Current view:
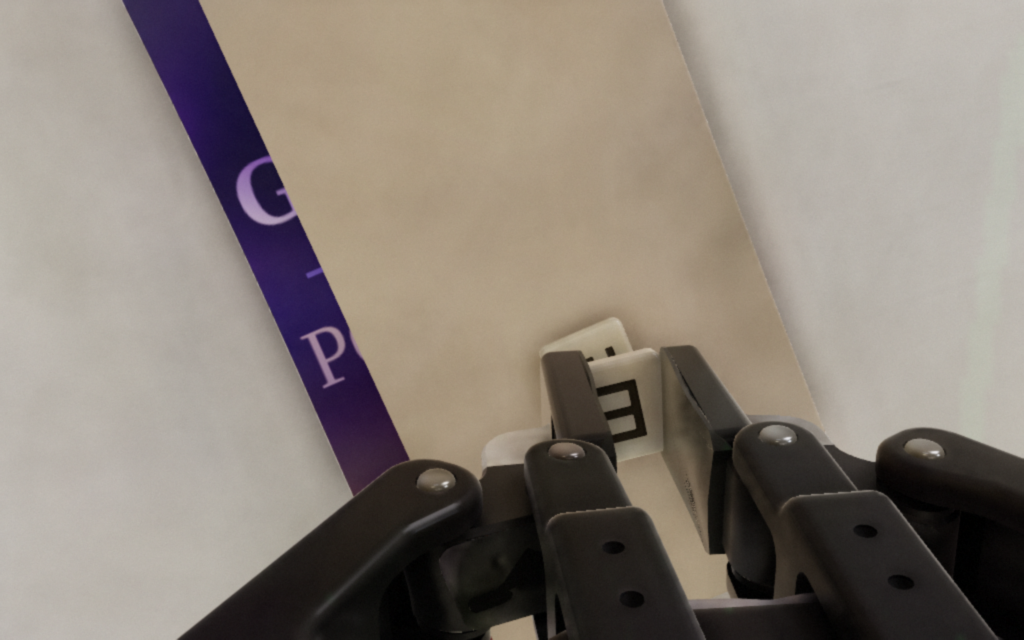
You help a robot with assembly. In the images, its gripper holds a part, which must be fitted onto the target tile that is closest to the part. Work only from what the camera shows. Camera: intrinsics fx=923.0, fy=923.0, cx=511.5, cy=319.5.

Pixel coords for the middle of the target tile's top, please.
(595, 374)
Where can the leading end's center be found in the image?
(615, 405)
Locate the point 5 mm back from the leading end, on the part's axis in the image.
(620, 411)
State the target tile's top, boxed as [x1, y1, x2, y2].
[537, 316, 652, 431]
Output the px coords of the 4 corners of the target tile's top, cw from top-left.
(537, 351), (619, 316), (652, 396), (571, 431)
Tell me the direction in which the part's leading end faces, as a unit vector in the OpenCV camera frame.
[-0.06, -0.13, 0.99]
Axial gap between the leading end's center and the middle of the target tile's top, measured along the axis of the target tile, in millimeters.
Hard to tell from nearly end-on: probably 13 to 34 mm. A look from the side would settle it.
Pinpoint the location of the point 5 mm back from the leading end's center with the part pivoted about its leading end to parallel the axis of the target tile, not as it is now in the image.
(620, 411)
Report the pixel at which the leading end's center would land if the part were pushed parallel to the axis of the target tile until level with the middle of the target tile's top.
(596, 378)
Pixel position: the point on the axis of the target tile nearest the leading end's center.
(615, 400)
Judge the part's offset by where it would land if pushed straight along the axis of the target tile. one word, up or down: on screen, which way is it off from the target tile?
down
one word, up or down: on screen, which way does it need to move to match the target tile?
up
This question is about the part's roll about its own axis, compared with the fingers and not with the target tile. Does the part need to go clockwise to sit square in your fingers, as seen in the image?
Yes
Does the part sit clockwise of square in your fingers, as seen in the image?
No
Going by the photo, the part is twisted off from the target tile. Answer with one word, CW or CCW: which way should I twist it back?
CCW
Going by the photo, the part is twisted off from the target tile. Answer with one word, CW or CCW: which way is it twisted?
CW
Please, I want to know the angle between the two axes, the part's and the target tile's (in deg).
0°
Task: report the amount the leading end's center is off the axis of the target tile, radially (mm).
1.0 mm
